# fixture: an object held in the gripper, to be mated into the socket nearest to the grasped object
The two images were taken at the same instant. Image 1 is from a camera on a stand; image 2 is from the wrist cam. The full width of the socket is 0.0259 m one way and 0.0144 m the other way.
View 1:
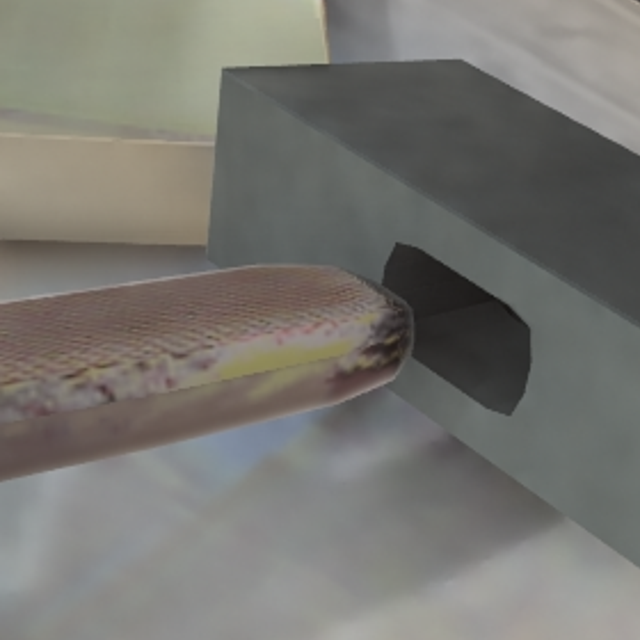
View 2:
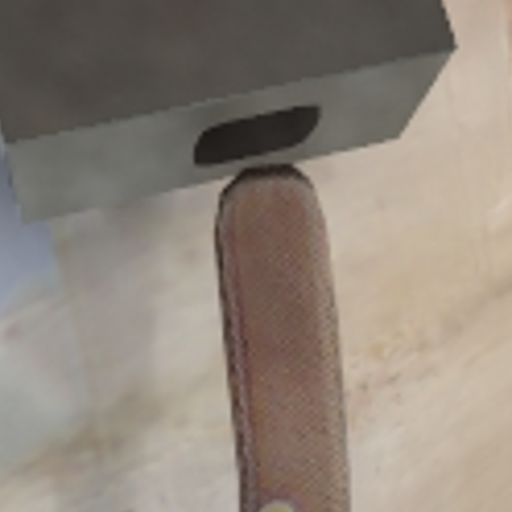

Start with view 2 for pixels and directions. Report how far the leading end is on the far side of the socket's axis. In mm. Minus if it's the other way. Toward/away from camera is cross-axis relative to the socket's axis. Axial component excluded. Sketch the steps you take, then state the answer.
View 2: leading end at x=266, y=173, socket at x=256, y=136
View 1: leading end at x=390, y=316, socket at x=452, y=328
Let g be the gap along the axis, d the offset away from view 2's camera, and s the offset to the right in view 2
s ≈ -0.2 mm
In view 2 it looks 6.6 mm out along the axis: 0.89 g + 0.46 d = 6.6
In view 1 it looks -3.1 mm across the axis (down is positive): 0.96 d + 0.29 s = -3.1
Solving: g = 9.1 mm, d = -3.2 mm
So: -3.2

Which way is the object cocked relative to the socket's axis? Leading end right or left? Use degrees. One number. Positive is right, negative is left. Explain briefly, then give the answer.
Leading end at x=266, y=173
50 mm back along its center line: x=283, y=429
If it were straight, that would be at x=340, y=417
The difference has a component of 57.9 px left
At about 5.27 px/mm, that's 57.9 / 5.27 = 11.0 mm
Its back end leans asin(11.0 / 50) = 13° that way, so its leading end points right
So: 13

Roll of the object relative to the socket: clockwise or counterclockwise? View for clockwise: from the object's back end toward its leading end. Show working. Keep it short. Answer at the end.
Across its leading end, its midline runs from x=231, y=176 to x=301, y=170
Matched to the socket, that would run from x=231, y=173 to x=300, y=172
So it's rolled about 9° counterclockwise
So: Counterclockwise
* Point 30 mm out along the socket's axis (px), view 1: x=237, y=385
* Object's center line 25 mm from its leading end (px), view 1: x=168, y=354
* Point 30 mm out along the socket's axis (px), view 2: x=299, y=279
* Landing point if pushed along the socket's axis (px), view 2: x=252, y=129
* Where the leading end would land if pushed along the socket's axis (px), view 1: x=449, y=302

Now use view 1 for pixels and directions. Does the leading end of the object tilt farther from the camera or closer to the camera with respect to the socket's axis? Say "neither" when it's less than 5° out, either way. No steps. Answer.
Closer

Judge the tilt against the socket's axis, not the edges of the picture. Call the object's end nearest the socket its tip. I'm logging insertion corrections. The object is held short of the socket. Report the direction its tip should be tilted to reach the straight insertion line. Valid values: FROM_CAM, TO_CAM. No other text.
FROM_CAM

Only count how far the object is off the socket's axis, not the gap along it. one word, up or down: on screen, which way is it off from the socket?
up

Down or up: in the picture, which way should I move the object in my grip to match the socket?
down
